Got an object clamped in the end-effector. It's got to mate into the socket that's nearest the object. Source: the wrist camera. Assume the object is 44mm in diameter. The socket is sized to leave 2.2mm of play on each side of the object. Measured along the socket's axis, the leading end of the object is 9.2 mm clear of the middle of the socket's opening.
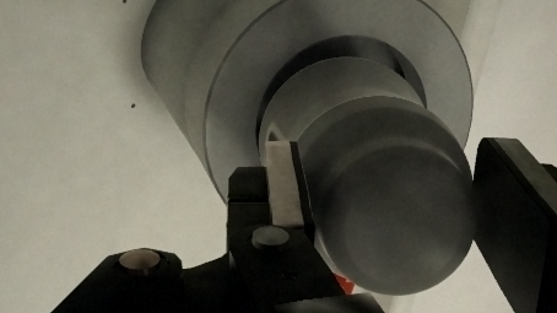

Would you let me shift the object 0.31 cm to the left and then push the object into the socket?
No. That move goes the wrong way. Tilt the object's back end 12° to the right and 7° toward the bottom of the picture, pivoting on its leading end. Shift the object 0.31 cm to the right. Then guide it straight in.
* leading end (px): (343, 141)
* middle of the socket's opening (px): (343, 124)
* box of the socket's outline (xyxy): [255, 35, 426, 207]
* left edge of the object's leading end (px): (258, 144)
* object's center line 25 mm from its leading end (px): (360, 165)
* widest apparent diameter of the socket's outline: 182 px
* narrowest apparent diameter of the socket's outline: 160 px
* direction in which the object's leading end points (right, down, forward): [-0.03, -0.23, 0.97]
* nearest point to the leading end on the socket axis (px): (355, 135)
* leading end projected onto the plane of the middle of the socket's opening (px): (332, 130)
